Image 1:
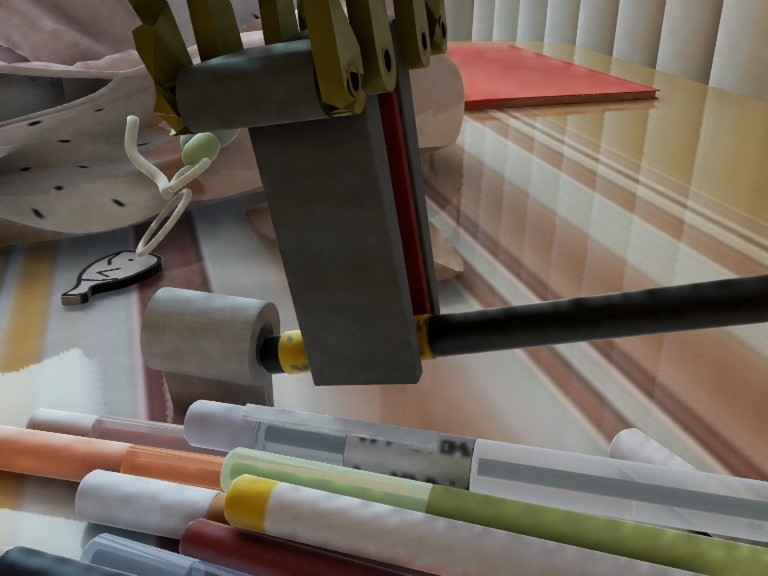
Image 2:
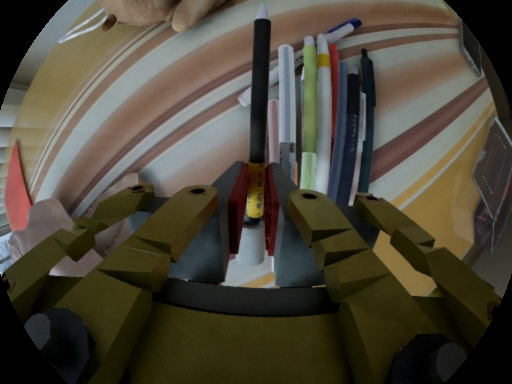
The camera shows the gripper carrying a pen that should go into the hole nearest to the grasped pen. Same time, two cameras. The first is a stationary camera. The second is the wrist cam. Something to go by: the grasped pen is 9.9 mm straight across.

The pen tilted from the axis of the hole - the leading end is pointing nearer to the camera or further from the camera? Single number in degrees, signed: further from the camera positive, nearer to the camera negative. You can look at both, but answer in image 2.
16
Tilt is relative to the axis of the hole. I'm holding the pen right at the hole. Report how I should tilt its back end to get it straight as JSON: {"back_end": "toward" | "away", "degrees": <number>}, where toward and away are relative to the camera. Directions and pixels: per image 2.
{"back_end": "away", "degrees": 16}
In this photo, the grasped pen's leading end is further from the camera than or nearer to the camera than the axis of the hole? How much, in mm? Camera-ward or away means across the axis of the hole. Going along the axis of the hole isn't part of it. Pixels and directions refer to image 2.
Further, 1.7 mm
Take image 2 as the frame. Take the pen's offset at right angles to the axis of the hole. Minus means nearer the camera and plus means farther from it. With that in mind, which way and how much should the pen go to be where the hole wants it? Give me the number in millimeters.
-1.7 mm
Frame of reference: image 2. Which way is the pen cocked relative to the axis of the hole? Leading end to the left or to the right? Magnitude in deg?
0°
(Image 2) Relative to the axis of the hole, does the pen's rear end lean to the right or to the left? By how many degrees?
0°
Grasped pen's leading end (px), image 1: (266, 355)
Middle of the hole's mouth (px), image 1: (264, 343)
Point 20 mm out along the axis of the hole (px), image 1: (346, 356)
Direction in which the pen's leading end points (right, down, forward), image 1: [-0.94, 0.13, 0.33]
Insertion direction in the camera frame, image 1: [-0.97, -0.13, 0.23]
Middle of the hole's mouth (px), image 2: (251, 223)
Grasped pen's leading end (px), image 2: (254, 220)
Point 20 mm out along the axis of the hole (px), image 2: (252, 193)
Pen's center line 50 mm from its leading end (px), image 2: (257, 144)
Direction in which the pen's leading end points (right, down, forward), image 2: [-0.04, 0.90, 0.43]
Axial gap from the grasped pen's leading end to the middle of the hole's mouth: 1.3 mm
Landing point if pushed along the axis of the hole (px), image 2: (254, 222)
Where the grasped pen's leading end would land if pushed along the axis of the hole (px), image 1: (261, 354)
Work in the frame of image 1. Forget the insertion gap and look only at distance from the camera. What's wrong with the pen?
Too close to the camera.
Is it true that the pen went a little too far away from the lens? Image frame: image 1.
No
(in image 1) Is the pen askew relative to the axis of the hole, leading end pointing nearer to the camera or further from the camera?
Further
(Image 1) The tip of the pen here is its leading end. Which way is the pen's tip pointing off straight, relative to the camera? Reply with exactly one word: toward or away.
away
